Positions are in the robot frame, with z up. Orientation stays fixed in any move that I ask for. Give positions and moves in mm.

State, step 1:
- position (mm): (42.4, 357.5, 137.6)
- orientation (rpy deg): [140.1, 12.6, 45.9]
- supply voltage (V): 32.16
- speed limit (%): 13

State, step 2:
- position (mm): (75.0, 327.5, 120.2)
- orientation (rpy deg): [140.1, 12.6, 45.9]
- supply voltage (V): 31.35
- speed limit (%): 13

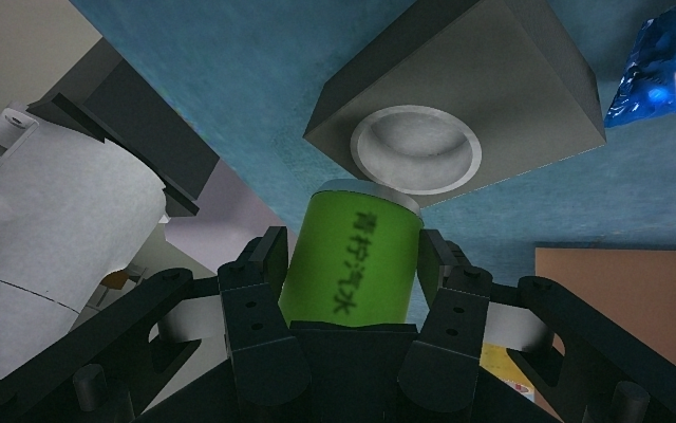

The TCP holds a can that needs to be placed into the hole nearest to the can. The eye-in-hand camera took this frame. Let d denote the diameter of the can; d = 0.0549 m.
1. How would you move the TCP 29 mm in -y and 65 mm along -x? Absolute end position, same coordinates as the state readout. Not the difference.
(10.0, 298.5, 120.2)
